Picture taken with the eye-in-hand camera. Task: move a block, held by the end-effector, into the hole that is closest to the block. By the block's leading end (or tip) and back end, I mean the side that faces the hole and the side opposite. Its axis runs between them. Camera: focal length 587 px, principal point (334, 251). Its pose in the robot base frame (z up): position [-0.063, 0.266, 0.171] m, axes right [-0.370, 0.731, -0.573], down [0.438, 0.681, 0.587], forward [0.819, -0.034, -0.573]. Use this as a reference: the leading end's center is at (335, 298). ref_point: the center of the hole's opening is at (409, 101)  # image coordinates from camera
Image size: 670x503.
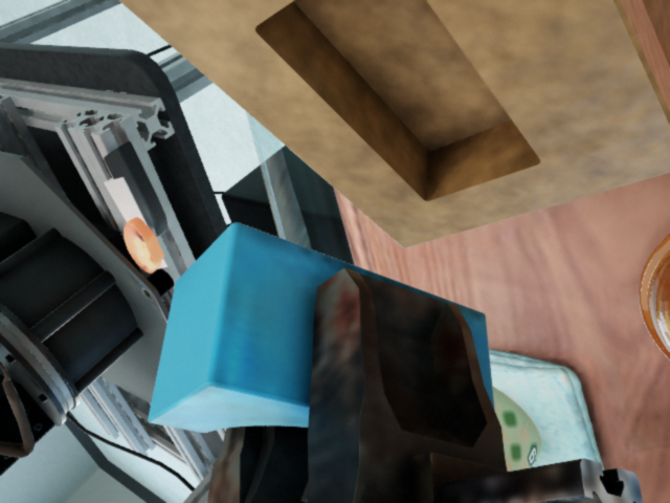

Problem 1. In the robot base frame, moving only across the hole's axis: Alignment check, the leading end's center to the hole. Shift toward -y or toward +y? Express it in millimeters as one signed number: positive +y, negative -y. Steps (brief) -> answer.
Move to the right ≈ 10.1 mm, along [-0.35, 0.82, -0.46]
Move further from the camera ≈ -23.4 mm, along [0.94, 0.31, -0.17]
y: 10.1 × 0.82 + -23.4 × 0.31 = 1.0 mm
So: 1.0
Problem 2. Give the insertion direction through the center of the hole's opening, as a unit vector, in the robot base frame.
[0.00, -0.49, -0.87]
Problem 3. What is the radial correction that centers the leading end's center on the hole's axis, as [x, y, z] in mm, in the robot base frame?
[-25.4, 1.1, -0.6]
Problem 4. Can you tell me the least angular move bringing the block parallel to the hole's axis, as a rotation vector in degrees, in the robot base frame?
[6, 1, -1]
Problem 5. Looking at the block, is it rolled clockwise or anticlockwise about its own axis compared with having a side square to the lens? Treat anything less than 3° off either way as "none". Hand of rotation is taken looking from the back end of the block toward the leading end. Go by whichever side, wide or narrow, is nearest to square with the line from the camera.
Clockwise
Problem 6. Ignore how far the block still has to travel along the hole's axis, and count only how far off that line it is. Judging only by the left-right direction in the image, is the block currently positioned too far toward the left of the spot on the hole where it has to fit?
Yes
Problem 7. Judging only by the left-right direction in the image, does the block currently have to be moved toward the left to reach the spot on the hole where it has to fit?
No
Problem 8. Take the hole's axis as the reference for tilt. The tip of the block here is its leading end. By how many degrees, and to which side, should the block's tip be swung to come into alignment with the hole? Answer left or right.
6 degrees, right
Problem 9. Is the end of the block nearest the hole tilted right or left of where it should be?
left
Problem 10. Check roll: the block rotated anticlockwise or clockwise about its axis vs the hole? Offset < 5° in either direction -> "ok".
Anticlockwise
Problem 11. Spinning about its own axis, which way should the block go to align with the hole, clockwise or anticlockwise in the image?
It should go clockwise.
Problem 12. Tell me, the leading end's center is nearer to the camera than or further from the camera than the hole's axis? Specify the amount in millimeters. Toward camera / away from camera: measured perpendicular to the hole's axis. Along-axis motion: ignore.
23.4 mm further
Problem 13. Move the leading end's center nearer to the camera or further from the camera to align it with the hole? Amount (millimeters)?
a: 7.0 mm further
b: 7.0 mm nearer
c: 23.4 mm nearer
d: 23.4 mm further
c
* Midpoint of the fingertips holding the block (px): (356, 320)
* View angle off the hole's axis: 44°
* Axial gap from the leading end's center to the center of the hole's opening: 36.8 mm
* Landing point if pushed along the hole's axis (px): (356, 166)
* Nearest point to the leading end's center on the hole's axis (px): (394, 247)
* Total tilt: 6°
